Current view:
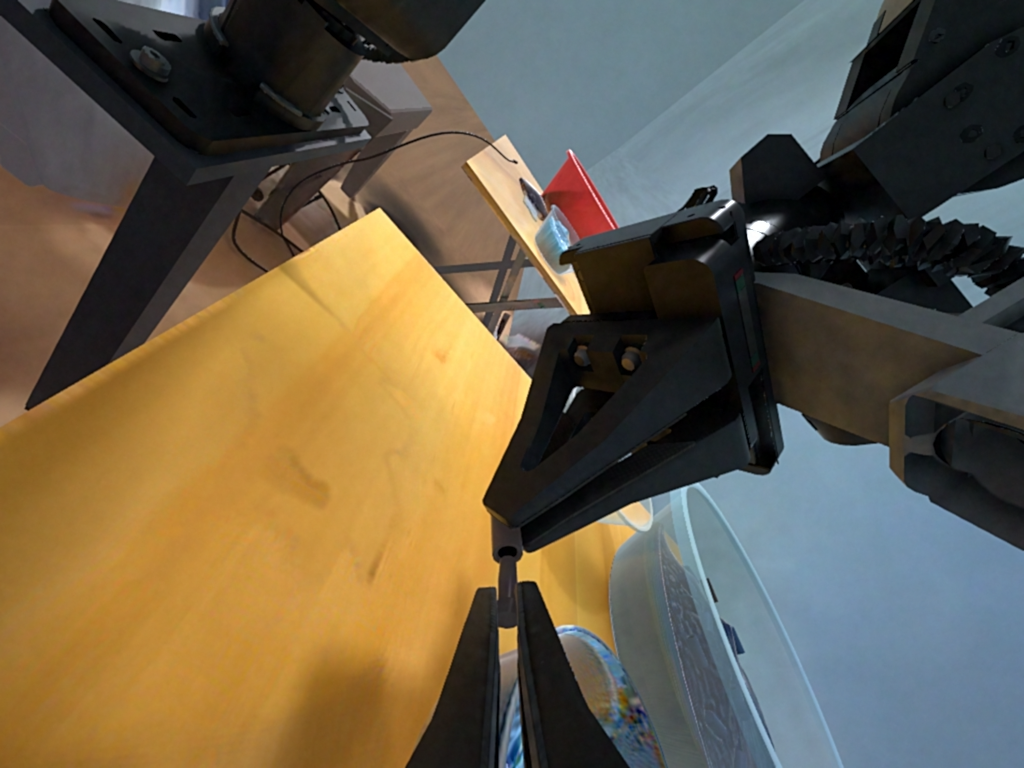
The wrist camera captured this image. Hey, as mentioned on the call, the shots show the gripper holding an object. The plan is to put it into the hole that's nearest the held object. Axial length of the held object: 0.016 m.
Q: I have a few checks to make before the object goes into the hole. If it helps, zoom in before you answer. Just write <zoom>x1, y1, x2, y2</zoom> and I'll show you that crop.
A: <zoom>470, 510, 590, 630</zoom>
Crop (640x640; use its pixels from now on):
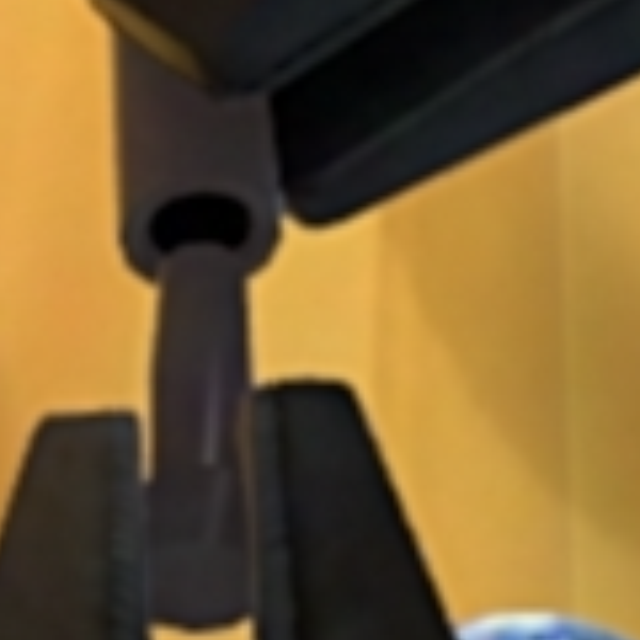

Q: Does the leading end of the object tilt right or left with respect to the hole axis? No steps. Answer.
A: right

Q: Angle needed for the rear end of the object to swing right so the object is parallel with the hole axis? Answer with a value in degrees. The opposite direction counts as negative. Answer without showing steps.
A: 4

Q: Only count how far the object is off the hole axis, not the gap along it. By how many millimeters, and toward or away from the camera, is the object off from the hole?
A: 2 mm away from the camera.

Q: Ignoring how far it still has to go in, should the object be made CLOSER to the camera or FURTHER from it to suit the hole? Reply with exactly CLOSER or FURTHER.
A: CLOSER

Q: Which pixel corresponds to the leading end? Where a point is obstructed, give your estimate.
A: (203, 274)

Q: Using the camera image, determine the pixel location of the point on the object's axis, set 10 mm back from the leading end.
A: (199, 459)

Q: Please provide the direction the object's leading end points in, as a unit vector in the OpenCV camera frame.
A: [0.01, -0.44, 0.90]

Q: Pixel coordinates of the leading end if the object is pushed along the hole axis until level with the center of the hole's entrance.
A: (202, 257)

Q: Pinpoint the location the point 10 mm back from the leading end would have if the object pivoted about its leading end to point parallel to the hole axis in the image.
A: (214, 455)
